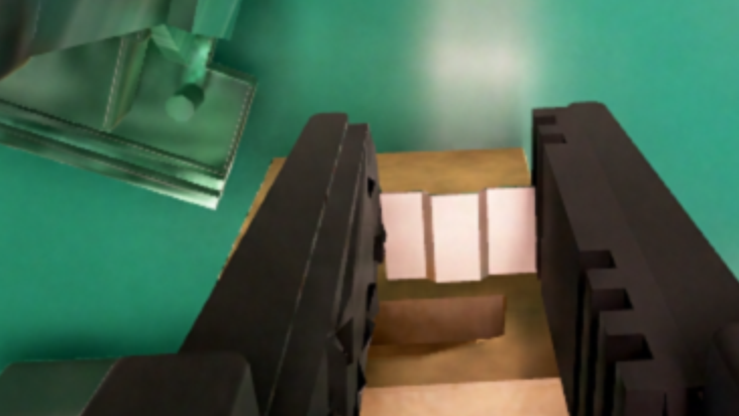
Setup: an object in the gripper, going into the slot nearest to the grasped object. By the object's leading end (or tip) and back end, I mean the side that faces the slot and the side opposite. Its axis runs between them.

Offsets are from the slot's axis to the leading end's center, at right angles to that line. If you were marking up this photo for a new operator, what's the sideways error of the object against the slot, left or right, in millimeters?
Right, 7.0 mm

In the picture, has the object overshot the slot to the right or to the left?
It has overshot to the right.

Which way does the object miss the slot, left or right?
right

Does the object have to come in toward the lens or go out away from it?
in

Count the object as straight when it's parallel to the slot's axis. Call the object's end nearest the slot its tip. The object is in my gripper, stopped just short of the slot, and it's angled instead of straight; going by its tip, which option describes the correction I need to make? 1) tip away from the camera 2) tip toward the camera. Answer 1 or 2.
1

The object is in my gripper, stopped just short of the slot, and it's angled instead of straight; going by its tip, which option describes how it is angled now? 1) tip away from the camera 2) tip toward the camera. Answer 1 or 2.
2

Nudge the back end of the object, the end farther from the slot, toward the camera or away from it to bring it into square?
Toward the camera
